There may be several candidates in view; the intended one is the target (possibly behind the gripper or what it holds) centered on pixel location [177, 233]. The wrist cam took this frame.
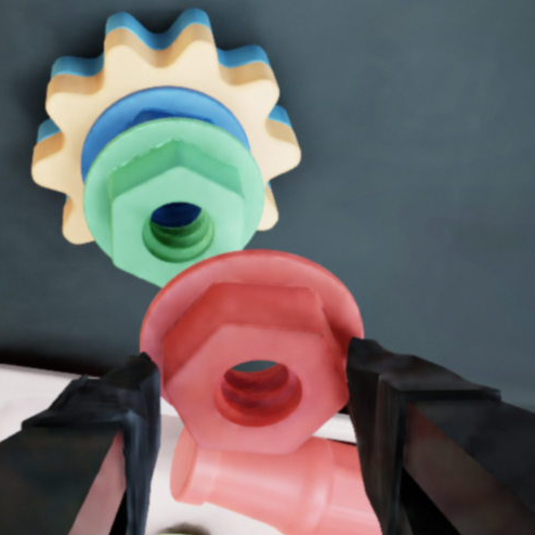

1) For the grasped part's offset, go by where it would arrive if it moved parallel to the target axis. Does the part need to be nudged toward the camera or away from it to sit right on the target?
Toward it
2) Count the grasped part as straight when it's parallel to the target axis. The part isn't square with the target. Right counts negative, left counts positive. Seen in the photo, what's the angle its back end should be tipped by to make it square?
-3°
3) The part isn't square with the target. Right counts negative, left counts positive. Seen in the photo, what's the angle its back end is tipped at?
3°
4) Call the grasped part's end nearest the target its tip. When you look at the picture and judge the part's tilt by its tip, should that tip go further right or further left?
The tip should go further left.
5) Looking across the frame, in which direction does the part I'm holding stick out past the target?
To the right.
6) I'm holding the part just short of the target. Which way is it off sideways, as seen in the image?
Right.
